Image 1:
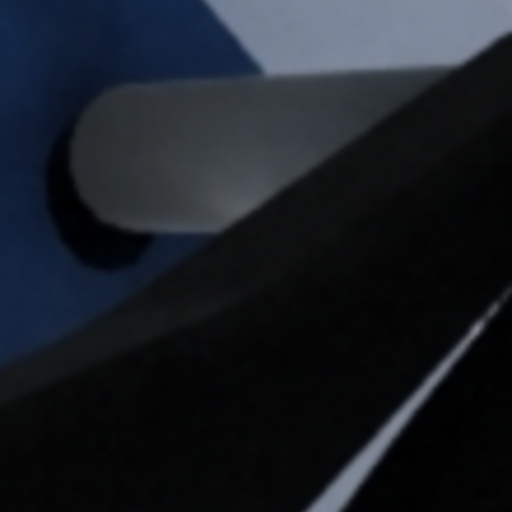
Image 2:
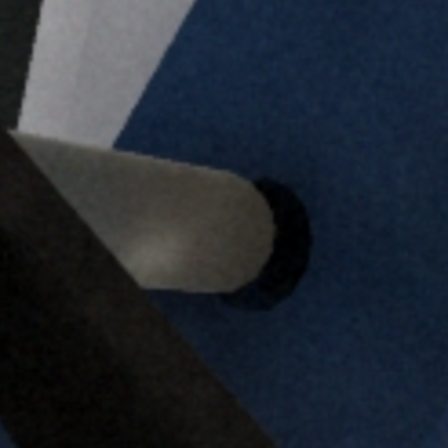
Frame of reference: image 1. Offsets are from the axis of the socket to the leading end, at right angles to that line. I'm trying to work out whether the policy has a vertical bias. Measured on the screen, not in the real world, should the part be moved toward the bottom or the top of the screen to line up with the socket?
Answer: Bottom

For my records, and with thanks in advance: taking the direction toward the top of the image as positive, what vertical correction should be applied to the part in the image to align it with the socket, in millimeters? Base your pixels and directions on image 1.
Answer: -2.0 mm

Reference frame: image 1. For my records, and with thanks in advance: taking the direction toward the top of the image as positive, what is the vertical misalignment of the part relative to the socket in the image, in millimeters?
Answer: +2.0 mm

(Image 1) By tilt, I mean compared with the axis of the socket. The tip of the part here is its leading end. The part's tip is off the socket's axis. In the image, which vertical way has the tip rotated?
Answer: Up

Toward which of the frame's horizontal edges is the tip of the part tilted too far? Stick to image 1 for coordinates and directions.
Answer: Toward the top edge

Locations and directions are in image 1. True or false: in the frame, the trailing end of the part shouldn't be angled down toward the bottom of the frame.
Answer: True

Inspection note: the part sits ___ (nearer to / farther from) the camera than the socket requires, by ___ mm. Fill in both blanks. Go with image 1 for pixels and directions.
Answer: Farther from, 1.3 mm

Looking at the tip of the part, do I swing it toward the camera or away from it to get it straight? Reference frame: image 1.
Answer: Toward

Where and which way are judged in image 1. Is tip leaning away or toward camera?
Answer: away

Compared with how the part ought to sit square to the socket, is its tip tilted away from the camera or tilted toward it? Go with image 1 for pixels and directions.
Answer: Away from the camera
